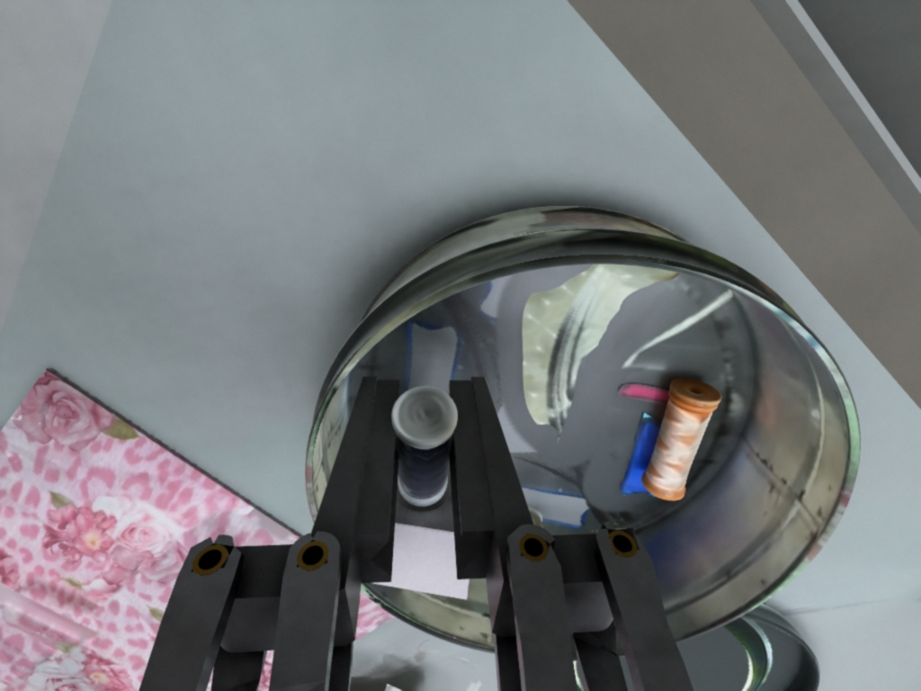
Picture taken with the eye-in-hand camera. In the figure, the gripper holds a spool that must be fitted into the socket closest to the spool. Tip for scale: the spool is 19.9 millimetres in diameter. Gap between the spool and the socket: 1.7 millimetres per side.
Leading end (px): [422, 481]
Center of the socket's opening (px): [422, 488]
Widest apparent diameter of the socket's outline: 57 px
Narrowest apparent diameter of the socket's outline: 43 px
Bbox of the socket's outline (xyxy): [394, 468, 451, 511]
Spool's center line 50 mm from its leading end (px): [424, 426]
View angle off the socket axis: 44°
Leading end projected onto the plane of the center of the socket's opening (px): [422, 488]
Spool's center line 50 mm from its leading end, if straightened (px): [423, 375]

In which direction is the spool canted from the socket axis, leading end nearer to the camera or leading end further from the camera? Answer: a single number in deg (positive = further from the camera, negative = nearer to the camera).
26

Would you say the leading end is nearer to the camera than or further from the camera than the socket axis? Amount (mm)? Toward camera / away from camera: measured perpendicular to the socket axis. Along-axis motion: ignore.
0 mm

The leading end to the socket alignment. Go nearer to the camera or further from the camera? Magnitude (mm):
0 mm
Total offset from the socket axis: 0 mm
